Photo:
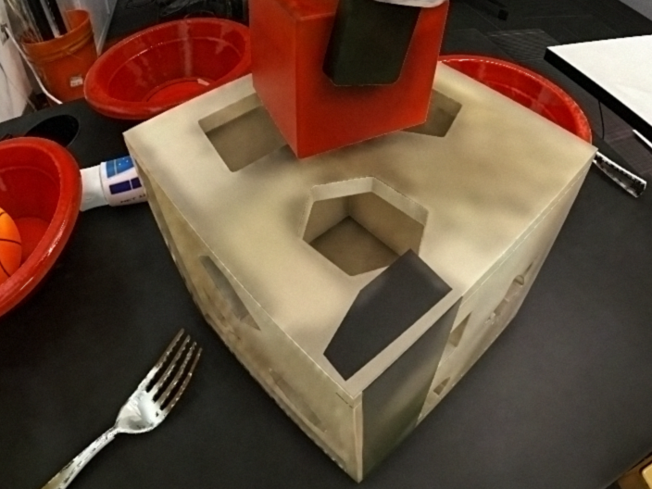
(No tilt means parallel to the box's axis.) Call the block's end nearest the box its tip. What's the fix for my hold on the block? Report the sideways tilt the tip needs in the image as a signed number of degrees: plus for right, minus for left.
2°
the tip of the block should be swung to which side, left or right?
right
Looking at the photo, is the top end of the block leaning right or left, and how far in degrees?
Right, 2°
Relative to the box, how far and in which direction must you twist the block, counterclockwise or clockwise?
Twist it 15° counterclockwise.
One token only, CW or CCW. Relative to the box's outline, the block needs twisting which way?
CCW
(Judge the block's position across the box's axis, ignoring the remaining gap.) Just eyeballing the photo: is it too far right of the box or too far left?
It's too far left.
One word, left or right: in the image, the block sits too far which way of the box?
left
